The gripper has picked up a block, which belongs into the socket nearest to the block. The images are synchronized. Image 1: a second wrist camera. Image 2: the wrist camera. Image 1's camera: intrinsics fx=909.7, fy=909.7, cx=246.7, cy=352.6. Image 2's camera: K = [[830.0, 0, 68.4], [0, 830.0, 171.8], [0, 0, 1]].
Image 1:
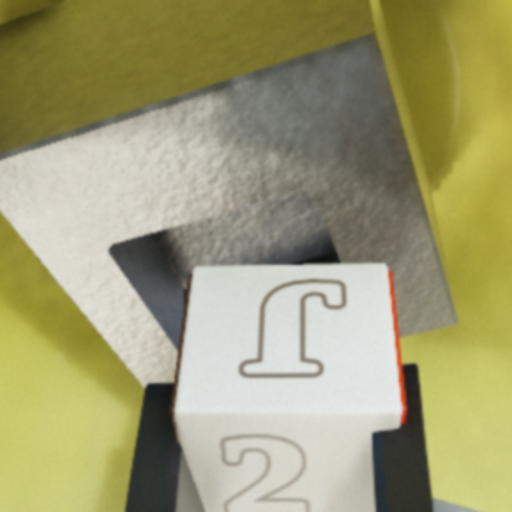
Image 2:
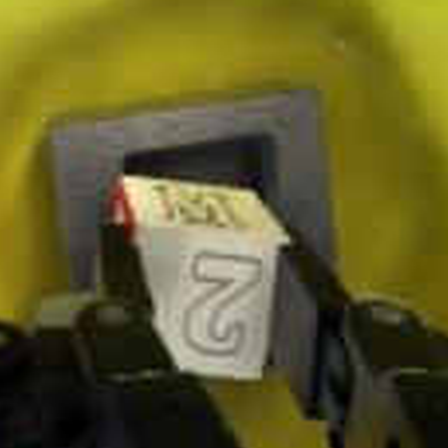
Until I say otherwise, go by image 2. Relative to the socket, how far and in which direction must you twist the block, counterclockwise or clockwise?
Twist it 16° counterclockwise.
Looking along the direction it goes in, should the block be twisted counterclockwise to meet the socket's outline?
Yes.
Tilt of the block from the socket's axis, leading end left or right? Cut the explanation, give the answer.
left
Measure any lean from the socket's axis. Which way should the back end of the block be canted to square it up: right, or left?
It should be canted left.
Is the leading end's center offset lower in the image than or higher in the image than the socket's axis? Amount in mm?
lower, 3.8 mm
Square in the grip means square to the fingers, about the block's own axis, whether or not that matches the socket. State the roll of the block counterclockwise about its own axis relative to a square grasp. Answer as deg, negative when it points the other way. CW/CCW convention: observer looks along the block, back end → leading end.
-7
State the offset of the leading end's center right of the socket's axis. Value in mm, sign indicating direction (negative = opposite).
-9.0
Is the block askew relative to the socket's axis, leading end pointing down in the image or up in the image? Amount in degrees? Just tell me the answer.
up, 8°
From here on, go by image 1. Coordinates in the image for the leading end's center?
[291, 330]
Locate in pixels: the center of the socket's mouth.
[240, 284]
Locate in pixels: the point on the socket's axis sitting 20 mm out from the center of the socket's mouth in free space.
[242, 374]
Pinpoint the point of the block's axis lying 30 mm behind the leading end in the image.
[288, 478]
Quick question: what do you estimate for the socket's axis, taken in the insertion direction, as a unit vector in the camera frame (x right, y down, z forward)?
[-0.02, -0.80, 0.60]
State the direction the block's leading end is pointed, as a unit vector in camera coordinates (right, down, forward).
[0.05, -0.72, 0.69]
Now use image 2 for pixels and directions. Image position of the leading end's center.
[175, 244]
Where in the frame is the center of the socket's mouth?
[205, 214]
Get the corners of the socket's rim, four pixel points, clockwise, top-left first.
[119, 154], [273, 131], [289, 273], [140, 295]
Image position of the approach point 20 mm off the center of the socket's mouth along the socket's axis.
[220, 232]
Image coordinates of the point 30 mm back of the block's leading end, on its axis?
[201, 301]
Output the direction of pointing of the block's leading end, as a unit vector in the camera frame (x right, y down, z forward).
[-0.04, -0.28, 0.96]
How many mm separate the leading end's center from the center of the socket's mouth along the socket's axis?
15.2 mm
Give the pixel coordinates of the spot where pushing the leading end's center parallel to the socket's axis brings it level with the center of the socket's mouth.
[168, 229]
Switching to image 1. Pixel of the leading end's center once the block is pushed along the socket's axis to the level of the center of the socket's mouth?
[286, 262]
